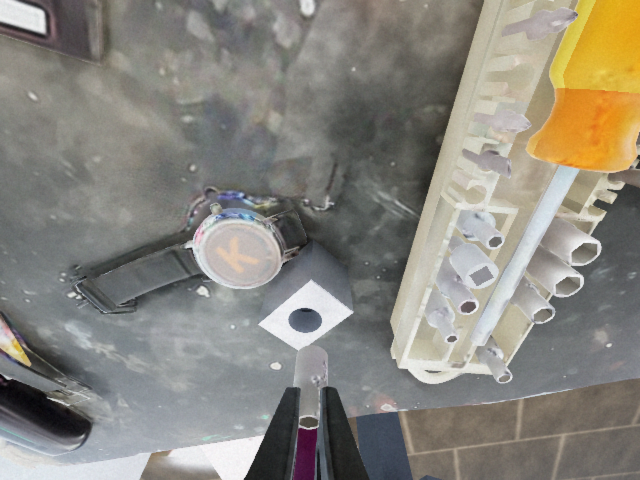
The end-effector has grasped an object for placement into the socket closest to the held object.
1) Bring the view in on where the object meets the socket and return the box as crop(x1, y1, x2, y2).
crop(260, 260, 450, 450)
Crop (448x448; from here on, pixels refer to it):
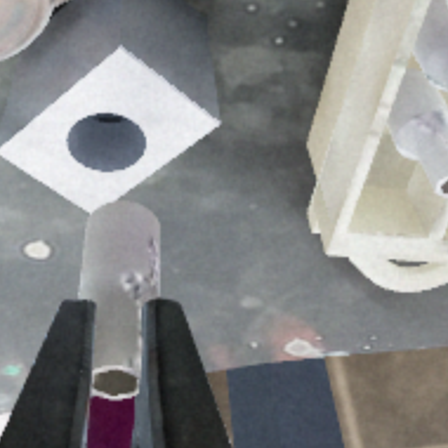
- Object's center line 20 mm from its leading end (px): [116, 345]
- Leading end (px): [123, 224]
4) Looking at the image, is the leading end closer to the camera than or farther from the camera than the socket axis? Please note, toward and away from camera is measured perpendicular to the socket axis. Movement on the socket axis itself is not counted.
Farther
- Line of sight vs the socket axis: 45.0°
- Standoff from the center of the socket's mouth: 16.0 mm
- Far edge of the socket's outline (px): [105, 172]
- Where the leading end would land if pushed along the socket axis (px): [125, 152]
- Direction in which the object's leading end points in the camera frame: [0.02, -0.48, 0.88]
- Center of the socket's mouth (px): [106, 143]
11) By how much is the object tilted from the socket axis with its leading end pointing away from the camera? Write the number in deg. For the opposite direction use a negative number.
0.1
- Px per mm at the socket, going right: 5.4
